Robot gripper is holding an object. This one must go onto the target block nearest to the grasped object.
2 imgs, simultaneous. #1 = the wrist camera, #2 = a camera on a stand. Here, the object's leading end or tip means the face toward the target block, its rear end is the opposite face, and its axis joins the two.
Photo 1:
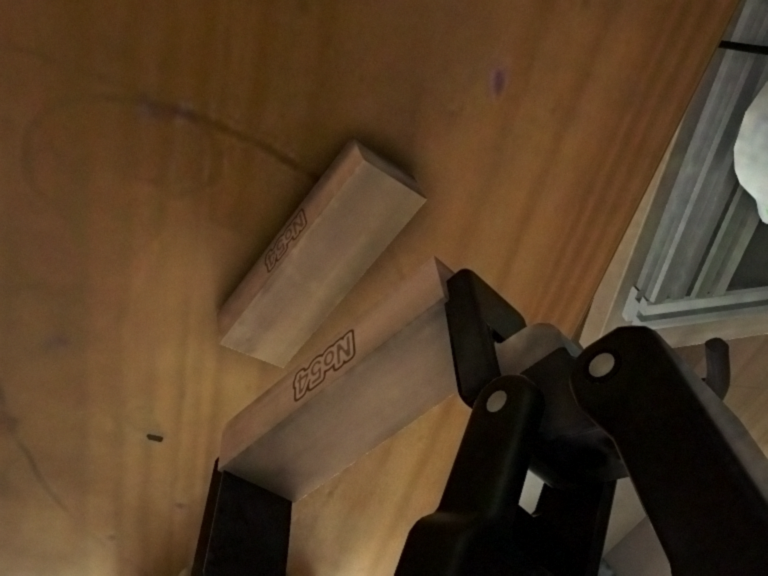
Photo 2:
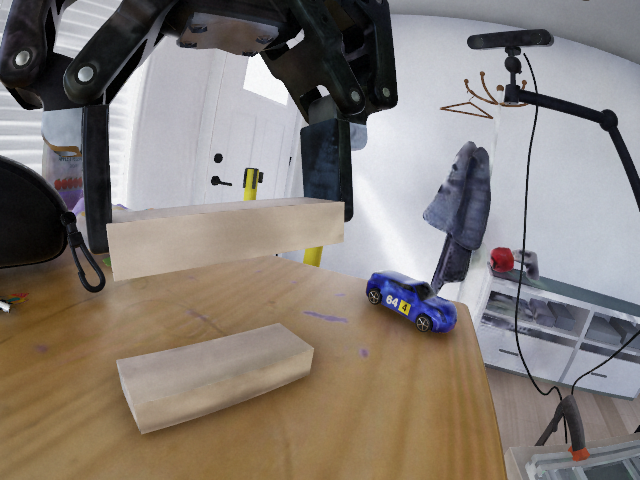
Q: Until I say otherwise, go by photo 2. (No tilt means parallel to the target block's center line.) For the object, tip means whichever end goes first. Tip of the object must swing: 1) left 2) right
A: 1
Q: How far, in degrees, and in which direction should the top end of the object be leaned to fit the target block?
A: 8° to the right
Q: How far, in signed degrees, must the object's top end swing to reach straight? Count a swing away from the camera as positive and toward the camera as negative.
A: -3°
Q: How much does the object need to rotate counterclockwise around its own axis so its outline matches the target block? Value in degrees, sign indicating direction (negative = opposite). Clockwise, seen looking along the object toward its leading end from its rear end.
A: 7
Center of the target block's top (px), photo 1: (319, 274)
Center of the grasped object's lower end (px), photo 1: (354, 370)
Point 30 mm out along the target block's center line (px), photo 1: (338, 340)
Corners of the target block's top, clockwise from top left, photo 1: (363, 157), (429, 199), (283, 369), (216, 344)
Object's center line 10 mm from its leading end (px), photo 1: (356, 400)
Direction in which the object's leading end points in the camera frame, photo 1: [-0.09, -0.62, 0.78]
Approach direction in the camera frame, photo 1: [-0.24, -0.61, 0.76]
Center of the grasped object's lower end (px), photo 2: (230, 250)
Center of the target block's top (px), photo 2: (220, 357)
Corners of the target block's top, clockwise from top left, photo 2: (115, 359), (279, 321), (315, 348), (132, 406)
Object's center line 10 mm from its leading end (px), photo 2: (228, 220)
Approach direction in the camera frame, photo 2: [-0.16, 0.96, 0.23]
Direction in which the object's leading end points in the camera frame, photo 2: [-0.01, 0.98, 0.22]
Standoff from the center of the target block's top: 42 mm
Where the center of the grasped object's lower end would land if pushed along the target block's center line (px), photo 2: (225, 358)
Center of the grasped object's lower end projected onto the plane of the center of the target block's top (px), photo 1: (325, 272)
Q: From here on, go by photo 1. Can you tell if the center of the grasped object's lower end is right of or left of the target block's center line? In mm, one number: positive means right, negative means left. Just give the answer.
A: 2
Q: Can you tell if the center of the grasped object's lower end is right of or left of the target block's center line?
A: Right
